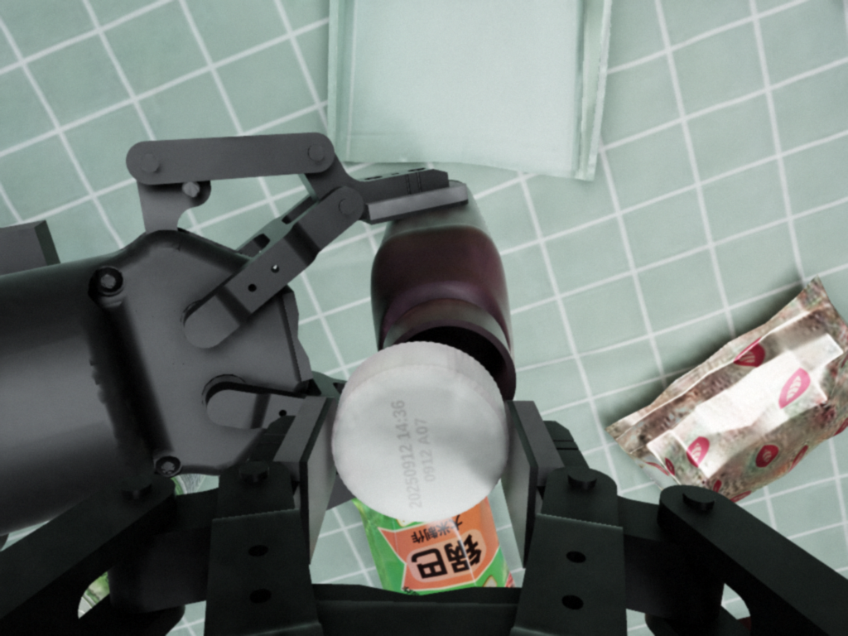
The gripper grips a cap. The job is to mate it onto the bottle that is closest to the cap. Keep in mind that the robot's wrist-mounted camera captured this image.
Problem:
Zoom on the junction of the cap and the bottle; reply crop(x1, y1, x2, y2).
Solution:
crop(270, 200, 640, 570)
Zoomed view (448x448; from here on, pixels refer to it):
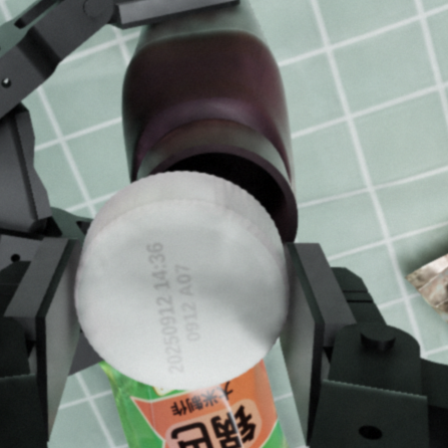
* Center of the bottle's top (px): x=214, y=222
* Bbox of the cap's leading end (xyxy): [82, 169, 283, 347]
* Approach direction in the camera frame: [0.00, -0.32, 0.95]
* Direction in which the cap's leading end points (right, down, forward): [0.01, -0.35, 0.94]
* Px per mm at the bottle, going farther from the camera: 4.4
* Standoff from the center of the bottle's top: 3.4 mm
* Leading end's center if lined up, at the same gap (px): x=215, y=229
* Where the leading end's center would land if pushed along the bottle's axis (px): x=183, y=255

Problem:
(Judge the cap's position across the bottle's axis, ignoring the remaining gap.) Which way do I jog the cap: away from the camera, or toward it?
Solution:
toward

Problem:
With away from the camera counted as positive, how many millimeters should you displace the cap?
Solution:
-7.2 mm
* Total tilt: 2°
